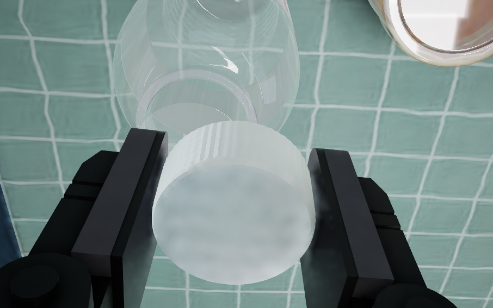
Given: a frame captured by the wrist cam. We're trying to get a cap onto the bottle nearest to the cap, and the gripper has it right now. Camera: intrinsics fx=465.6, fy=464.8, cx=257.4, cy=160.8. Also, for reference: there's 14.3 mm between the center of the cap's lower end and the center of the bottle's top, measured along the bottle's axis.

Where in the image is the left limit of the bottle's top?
[133, 146]

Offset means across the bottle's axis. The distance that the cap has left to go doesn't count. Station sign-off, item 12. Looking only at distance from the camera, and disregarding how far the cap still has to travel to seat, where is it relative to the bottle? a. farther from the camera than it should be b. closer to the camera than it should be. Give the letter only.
b

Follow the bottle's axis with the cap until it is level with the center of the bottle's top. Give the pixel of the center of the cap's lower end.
[238, 150]

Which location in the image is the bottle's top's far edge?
[186, 198]

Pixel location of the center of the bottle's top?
[191, 153]

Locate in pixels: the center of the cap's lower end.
[236, 185]

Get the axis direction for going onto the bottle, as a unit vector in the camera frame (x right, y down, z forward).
[-0.01, -0.53, 0.85]

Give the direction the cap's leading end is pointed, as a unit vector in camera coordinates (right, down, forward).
[0.00, -0.53, 0.85]
